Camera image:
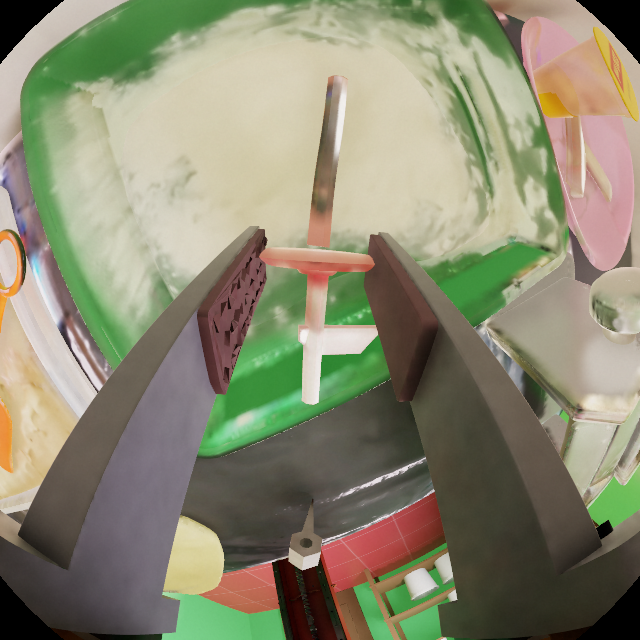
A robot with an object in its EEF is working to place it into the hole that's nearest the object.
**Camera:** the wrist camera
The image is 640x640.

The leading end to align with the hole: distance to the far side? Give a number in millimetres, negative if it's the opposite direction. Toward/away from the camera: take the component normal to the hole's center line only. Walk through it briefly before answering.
Leading end at (310, 400), hole at (306, 543)
Gap along the axis ≈ 117.6 mm
Pushed straight in, it lands at (296, 548)
Its miss has a component of 6.4 px to the near side
Scale that way ≈ 1.24 px/mm
Offset = 6.4 / 1.24 = 5.2 mm
Answer: 5.2
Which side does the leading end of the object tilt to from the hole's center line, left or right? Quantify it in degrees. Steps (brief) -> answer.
Leading end at (310, 400)
50 mm back along its center line: (319, 268)
If it were straight, that would be at (322, 268)
The difference has a component of 2.5 px left
At about 3.03 px/mm, that's 2.5 / 3.03 = 0.8 mm
Its rear end leans asin(0.8 / 50) = 1° that way, so its leading end points right
Answer: 1° right
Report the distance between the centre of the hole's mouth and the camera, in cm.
20.2 cm
